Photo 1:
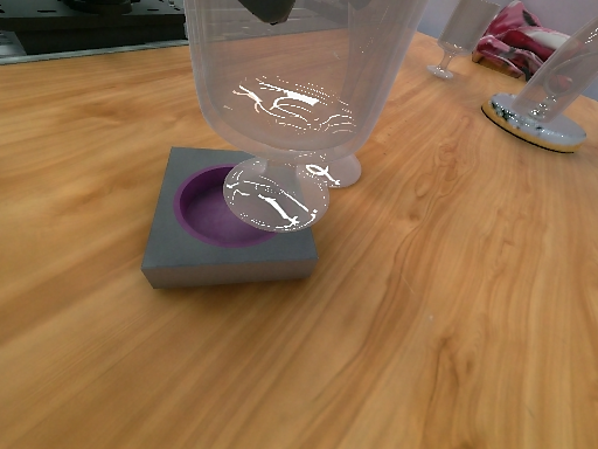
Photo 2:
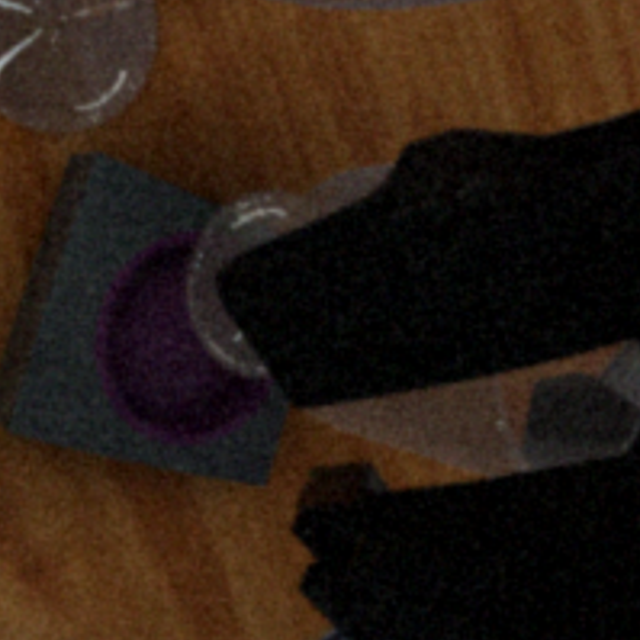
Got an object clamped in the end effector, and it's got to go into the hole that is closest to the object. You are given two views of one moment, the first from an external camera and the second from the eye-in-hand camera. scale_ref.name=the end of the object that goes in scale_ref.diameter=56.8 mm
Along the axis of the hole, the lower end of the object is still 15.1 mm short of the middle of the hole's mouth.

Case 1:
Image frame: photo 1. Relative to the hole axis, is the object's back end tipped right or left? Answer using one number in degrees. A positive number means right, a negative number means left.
-1.1
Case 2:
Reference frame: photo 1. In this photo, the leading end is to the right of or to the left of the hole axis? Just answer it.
right
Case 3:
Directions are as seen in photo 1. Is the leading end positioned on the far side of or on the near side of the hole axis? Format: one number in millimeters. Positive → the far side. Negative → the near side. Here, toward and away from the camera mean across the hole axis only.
-6.3
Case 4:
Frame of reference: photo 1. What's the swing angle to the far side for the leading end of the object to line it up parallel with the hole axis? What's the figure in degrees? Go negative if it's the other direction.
0.7
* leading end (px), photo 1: [277, 192]
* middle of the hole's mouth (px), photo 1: [236, 199]
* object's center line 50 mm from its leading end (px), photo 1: [290, 98]
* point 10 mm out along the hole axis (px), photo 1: [235, 187]
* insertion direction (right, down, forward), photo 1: [-0.19, 0.62, 0.76]
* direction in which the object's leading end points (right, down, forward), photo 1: [-0.17, 0.63, 0.76]
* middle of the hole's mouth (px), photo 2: [196, 340]
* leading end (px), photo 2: [266, 284]
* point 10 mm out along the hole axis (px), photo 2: [213, 344]
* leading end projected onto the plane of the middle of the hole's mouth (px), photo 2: [238, 280]
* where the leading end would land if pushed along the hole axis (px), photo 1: [274, 210]
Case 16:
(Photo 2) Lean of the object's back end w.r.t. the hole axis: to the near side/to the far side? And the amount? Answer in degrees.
near side, 1.0 deg
